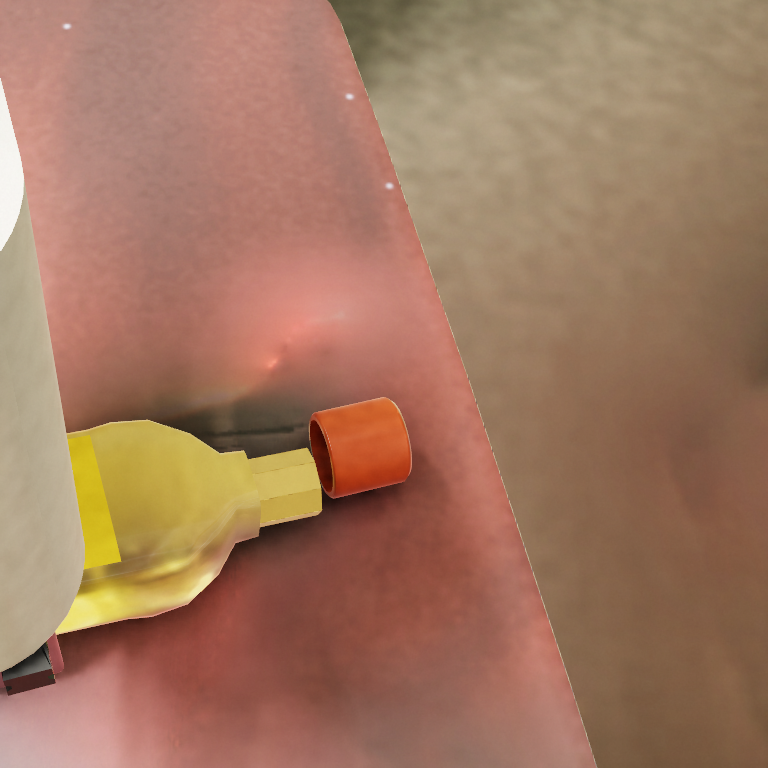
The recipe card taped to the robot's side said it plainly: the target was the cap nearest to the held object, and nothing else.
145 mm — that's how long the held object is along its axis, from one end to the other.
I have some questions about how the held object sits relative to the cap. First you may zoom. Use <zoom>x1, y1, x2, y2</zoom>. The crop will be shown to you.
<zoom>40, 340, 360, 660</zoom>
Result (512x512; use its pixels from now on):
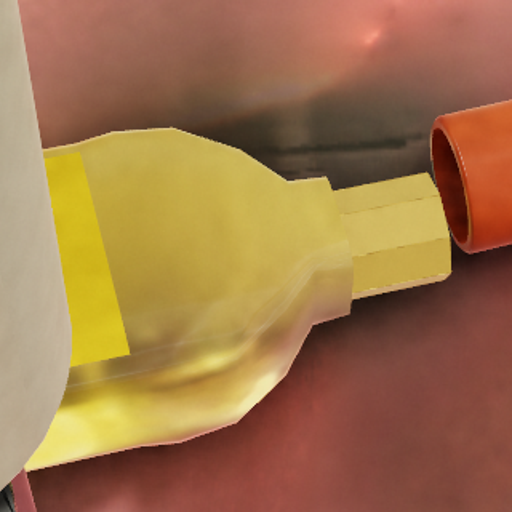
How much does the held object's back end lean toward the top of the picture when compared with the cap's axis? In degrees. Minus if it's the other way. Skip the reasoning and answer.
2
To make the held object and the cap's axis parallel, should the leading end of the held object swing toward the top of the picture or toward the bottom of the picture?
Up
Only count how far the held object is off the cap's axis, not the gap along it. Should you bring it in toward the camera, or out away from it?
Out away from it
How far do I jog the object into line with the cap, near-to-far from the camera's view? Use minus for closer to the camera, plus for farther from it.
+3.4 mm
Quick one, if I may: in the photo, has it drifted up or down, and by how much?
Down, 5.1 mm
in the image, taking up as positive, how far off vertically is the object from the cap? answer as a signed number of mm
-5.1 mm
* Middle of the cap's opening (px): (449, 186)
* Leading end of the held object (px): (435, 226)
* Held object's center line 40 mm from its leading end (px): (158, 282)
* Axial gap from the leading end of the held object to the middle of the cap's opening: 4.1 mm
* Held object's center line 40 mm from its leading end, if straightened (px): (159, 291)
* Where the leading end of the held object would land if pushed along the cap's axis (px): (462, 219)
